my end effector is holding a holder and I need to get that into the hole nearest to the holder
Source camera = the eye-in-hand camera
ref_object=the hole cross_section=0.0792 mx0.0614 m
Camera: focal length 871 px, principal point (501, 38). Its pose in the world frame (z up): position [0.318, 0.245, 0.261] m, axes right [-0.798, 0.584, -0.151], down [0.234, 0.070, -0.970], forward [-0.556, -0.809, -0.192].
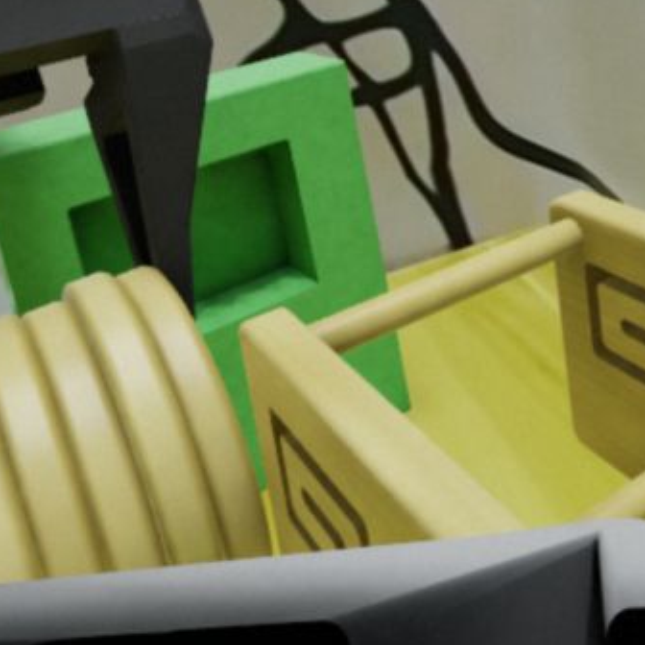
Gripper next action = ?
Shift the holder 1 mm right and 19 mm down in the image. Then guide it straight in.
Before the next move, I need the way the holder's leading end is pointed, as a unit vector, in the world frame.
[-0.01, -1.00, 0.02]
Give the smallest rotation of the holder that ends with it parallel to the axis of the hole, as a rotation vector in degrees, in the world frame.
[1, 0, 1]
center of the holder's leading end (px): (444, 378)
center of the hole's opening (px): (203, 250)
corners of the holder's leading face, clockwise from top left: (234, 322), (574, 188), (598, 420), (287, 605)
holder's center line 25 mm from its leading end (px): (515, 434)
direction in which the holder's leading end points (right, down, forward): [-0.58, -0.09, 0.81]
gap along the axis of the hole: 167 mm
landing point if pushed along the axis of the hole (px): (199, 200)
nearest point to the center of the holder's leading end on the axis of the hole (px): (448, 462)
